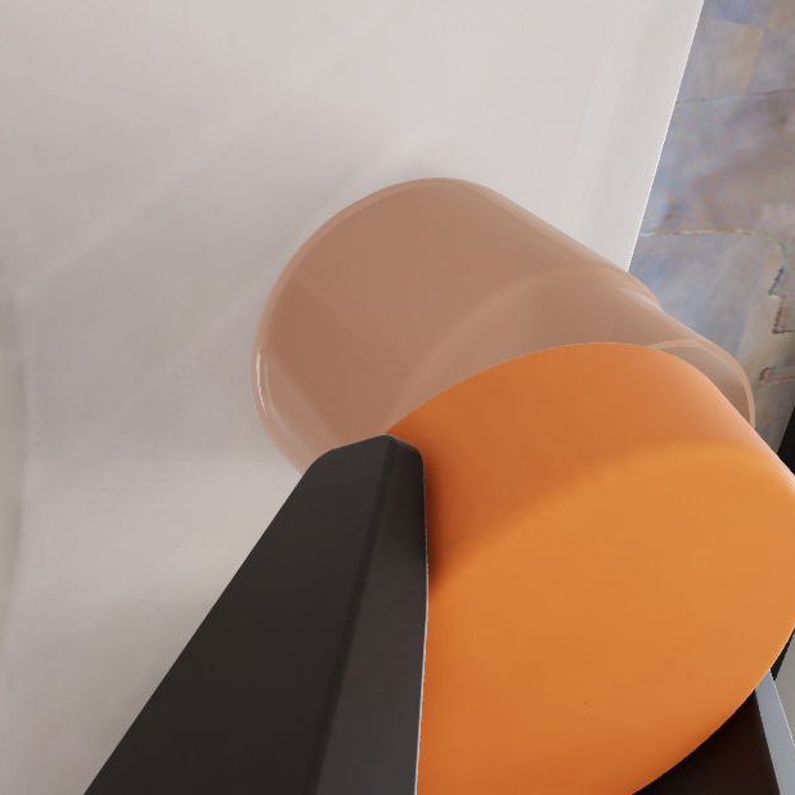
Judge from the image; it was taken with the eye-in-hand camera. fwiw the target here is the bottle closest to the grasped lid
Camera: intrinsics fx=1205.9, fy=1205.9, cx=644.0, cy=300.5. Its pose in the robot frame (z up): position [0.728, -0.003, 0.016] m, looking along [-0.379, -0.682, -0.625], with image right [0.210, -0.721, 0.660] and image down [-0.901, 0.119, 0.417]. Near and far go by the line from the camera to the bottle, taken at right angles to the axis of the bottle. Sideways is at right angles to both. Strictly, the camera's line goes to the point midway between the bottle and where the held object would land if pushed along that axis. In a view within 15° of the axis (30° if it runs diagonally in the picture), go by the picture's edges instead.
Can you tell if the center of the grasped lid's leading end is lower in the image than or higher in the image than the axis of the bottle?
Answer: Lower
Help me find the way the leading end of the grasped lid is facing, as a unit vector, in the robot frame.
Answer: [0.10, -0.18, -0.98]
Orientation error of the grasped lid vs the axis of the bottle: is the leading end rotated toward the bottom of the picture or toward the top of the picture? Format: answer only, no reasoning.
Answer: Up
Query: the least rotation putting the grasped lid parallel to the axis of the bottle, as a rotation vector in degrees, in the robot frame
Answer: [10, 6, 0]
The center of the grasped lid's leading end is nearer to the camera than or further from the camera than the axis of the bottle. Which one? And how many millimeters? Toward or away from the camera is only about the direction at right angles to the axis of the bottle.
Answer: Nearer, 19.4 mm
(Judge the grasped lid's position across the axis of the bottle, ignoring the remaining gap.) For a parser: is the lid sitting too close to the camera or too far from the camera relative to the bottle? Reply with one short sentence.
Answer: It is too close to the camera.
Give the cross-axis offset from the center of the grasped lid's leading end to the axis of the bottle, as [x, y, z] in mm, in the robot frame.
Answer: [-4.6, -21.9, 0.0]
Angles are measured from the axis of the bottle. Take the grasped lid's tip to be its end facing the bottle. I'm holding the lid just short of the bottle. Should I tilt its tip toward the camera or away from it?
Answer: Toward the camera.
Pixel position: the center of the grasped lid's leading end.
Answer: (527, 550)
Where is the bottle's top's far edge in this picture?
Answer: (692, 572)
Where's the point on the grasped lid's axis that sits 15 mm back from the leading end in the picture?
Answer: (589, 646)
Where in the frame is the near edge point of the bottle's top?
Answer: (536, 425)
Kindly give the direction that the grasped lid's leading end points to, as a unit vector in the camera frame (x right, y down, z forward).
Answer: [-0.49, -0.52, 0.70]
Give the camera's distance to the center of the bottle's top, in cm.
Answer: 15.8 cm
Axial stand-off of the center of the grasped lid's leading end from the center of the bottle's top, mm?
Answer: 6.7 mm
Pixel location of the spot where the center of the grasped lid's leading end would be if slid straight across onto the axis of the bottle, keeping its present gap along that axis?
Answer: (657, 535)
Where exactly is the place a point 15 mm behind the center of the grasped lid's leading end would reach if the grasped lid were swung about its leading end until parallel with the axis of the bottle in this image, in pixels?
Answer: (613, 628)
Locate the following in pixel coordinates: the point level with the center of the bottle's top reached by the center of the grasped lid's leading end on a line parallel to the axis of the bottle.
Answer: (492, 518)
